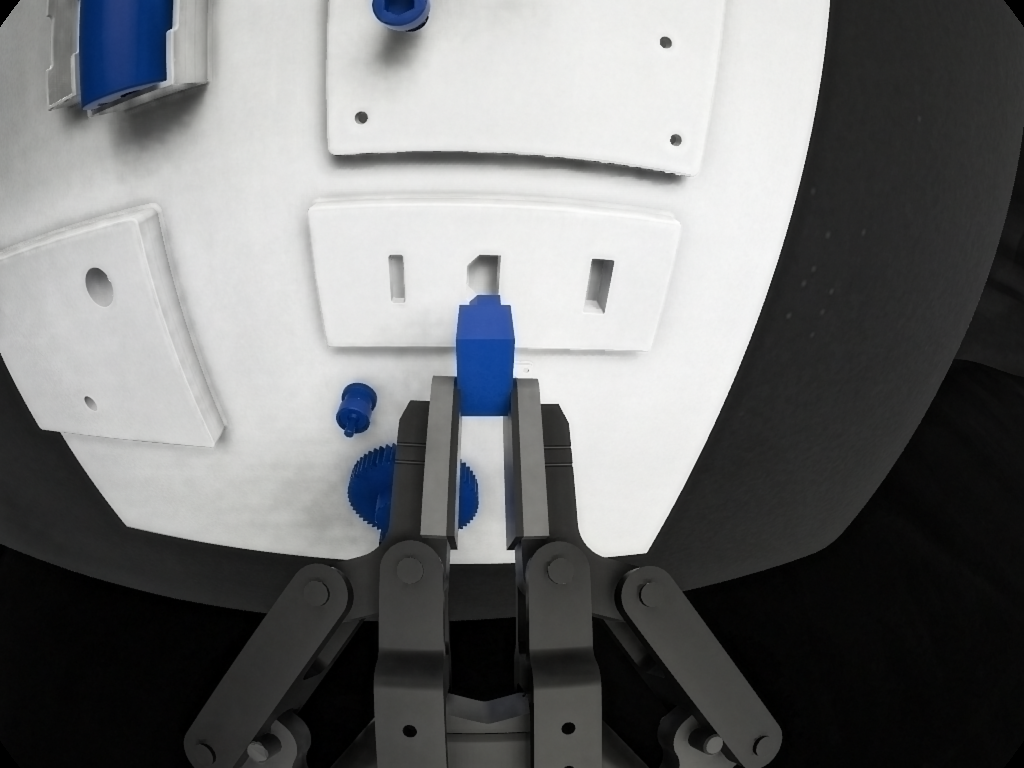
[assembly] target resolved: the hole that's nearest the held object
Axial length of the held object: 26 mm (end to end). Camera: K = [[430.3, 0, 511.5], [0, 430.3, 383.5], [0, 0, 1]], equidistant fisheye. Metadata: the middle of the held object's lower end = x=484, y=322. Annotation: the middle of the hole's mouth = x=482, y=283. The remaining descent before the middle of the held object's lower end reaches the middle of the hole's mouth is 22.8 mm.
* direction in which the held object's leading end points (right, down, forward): [-0.06, -0.60, 0.80]
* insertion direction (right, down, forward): [-0.08, -0.60, 0.79]
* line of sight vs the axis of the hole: 24°
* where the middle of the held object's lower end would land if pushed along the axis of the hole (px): x=482, y=287
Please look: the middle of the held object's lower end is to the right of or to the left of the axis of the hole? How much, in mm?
left, 0.1 mm
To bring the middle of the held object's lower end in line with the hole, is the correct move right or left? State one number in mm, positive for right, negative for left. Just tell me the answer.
0.1
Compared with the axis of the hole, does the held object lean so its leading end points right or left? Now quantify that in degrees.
right, 1°
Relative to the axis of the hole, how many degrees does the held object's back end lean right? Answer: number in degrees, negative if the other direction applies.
-1
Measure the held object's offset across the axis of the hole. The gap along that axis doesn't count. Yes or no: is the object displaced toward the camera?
No
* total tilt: 1°
